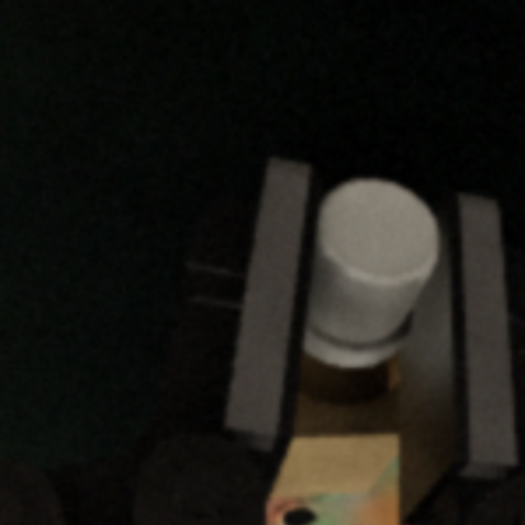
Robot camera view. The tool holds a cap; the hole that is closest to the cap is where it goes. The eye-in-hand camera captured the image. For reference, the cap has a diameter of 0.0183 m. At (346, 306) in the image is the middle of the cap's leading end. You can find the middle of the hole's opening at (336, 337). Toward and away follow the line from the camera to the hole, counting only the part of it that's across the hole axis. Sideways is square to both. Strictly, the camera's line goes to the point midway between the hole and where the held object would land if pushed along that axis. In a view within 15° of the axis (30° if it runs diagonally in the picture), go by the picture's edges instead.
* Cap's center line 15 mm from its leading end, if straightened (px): (375, 244)
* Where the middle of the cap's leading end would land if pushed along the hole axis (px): (324, 351)
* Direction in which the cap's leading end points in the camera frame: [-0.23, 0.57, 0.79]
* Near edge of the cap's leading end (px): (319, 361)
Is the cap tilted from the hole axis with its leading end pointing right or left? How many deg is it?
Right, 1°
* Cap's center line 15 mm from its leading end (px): (372, 246)
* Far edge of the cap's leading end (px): (370, 255)
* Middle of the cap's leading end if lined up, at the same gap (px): (358, 292)
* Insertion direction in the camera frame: [-0.26, 0.58, 0.77]
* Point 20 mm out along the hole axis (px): (372, 265)
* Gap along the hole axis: 13 mm
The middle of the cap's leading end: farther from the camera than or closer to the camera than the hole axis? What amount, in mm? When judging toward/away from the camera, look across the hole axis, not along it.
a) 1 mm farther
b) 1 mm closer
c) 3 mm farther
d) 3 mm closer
d
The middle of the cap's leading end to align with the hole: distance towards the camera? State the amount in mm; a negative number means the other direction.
-3
